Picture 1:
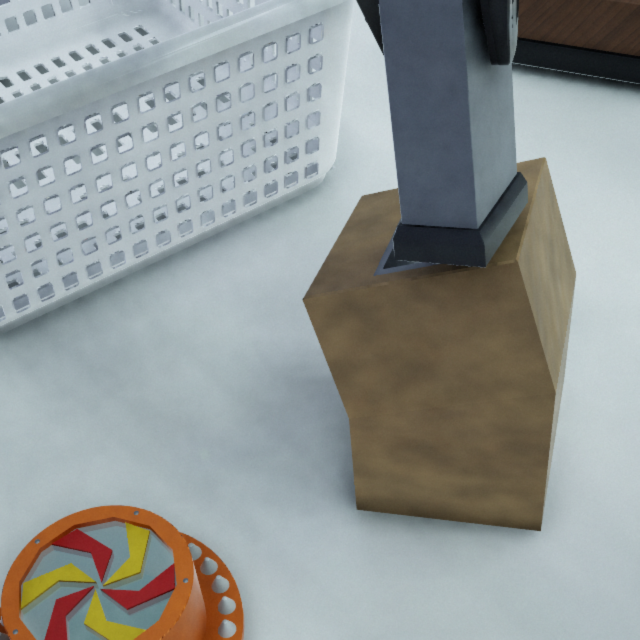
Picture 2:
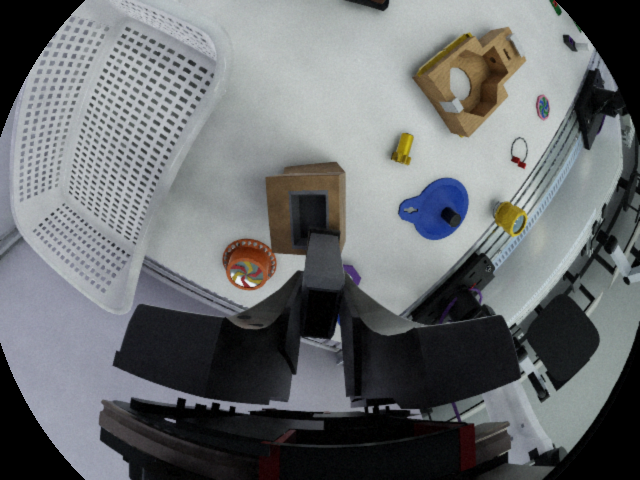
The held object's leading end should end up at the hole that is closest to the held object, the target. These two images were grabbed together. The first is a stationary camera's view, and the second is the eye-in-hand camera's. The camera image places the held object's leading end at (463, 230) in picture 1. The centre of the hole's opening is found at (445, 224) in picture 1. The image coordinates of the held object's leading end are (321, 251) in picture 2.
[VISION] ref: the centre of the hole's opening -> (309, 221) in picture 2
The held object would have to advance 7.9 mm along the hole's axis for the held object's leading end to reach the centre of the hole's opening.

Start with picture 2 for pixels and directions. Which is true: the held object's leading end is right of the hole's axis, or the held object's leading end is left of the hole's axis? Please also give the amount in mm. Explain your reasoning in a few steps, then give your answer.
Leading end at (321, 251), hole at (309, 221)
Gap along the axis ≈ 7.9 mm
Pushed straight in, it lands at (323, 248)
Its miss has a component of 14.5 px right
Scale that way ≈ 1.13 px/mm
Offset = 14.5 / 1.13 = 12.8 mm
Answer: Right, 12.8 mm
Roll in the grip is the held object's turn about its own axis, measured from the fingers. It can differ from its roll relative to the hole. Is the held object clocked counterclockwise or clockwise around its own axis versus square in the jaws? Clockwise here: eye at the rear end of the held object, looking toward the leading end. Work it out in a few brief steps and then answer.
Across its leading end, its midline runs from (306, 249) to (336, 253)
Square in the fingers, that would run from (306, 251) to (336, 251)
So it's rolled about 7° clockwise
Answer: Clockwise
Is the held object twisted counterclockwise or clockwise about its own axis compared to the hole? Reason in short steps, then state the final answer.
Across its leading end, its midline runs from (306, 249) to (336, 253)
Matched to the hole, that would run from (306, 251) to (336, 251)
So it's rolled about 8° clockwise
Answer: Clockwise
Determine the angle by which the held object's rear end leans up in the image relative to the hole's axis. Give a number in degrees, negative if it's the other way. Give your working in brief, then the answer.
Leading end at (321, 251)
50 mm back along its center line: (320, 279)
If it were straight, that would be at (305, 280)
The difference has a component of 1.3 px up in the image
At about 1.33 px/mm, that's 1.3 / 1.33 = 1.0 mm
Its rear end leans asin(1.0 / 50) = 1° that way, so its leading end points down in the image
Answer: +1
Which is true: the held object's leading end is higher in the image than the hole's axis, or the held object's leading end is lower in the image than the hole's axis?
Lower
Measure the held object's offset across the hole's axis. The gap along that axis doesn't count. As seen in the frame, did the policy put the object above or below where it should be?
Below
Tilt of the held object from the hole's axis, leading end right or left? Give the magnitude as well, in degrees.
Left, 12°
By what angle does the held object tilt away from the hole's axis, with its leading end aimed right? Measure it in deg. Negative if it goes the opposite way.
-12
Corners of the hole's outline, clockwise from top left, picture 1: (414, 201), (504, 183), (481, 251), (382, 269)
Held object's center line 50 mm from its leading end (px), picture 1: (450, 53)
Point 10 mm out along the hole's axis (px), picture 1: (436, 195)
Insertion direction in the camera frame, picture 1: [0.33, 0.84, 0.43]
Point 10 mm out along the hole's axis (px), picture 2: (305, 224)
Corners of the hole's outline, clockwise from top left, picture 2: (290, 194), (325, 194), (326, 247), (294, 245)
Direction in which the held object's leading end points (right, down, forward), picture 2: [0.02, -0.32, 0.95]
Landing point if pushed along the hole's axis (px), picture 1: (471, 255)
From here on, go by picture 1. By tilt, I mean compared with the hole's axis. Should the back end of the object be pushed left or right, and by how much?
Left, 11°
